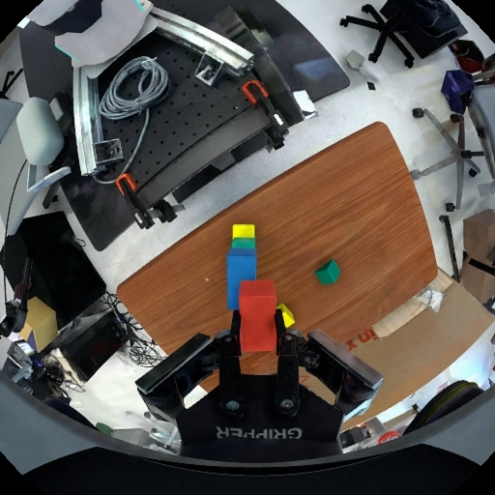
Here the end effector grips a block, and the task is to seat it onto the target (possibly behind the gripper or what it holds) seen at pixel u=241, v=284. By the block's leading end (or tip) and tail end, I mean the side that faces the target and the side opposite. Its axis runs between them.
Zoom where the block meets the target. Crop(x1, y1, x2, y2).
crop(170, 230, 320, 380)
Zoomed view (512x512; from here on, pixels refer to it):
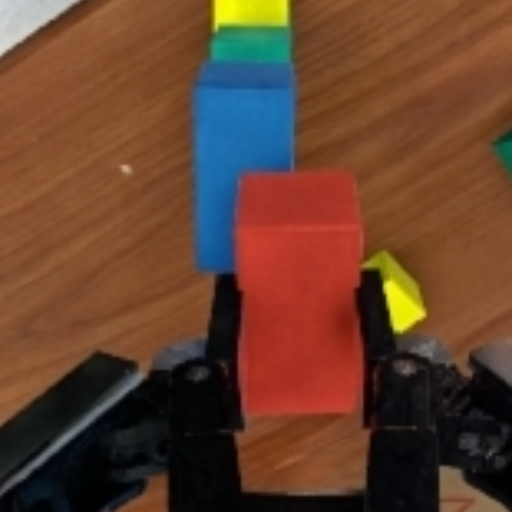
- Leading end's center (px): (297, 265)
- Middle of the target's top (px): (242, 186)
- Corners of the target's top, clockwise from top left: (192, 85), (296, 88), (289, 276), (195, 272)
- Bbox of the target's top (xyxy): [192, 85, 296, 276]
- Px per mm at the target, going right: 3.4
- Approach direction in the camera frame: [0.03, -0.26, 0.97]
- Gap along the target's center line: 1.77 cm
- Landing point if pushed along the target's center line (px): (297, 235)
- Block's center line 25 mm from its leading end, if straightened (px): (298, 315)
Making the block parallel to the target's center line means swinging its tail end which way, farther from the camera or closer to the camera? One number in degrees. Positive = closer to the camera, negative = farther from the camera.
3
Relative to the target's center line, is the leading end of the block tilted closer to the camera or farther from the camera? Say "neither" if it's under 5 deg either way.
neither
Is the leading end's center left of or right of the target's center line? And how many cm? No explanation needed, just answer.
Right, 1.66 cm
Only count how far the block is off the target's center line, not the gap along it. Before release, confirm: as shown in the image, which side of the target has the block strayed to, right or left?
Right
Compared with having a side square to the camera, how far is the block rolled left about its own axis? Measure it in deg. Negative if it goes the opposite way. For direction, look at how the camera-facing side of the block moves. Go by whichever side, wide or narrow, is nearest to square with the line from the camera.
0
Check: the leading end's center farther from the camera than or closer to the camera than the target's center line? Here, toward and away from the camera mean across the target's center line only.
Farther
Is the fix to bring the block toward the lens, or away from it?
Toward the lens, 15.5 mm.
